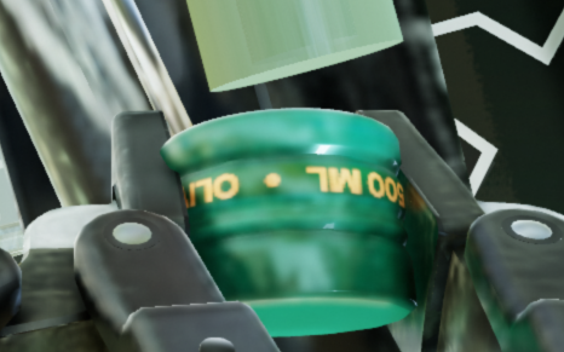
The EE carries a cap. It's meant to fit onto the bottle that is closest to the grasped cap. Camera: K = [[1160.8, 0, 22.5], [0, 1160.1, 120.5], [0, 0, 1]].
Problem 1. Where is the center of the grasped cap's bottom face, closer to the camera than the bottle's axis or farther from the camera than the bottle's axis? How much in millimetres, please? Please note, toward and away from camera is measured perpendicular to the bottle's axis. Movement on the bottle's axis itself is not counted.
Can't tell exactly from this view: probably between 2 mm closer and 9 mm farther. A closer look or another angle would help.

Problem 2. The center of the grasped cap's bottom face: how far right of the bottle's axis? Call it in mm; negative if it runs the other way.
-6

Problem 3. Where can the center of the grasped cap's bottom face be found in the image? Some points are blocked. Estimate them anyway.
(275,144)

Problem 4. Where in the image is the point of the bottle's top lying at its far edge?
(304,72)

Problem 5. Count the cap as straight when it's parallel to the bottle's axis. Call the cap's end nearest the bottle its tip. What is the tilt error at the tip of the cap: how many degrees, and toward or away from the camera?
18° away from the camera

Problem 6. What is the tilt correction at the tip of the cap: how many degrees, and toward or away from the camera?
18° toward the camera

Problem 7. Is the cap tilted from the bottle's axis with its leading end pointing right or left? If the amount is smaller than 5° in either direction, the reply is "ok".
right

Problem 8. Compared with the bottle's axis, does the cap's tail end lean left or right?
left

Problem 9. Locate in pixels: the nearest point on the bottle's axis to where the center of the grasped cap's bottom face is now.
(322,132)

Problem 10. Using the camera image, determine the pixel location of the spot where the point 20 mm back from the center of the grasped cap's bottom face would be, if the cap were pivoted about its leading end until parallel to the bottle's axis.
(314,292)

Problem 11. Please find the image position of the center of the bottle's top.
(304,66)

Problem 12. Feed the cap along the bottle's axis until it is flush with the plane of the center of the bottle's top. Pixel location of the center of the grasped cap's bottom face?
(257,79)

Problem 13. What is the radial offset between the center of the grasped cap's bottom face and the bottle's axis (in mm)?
6 mm
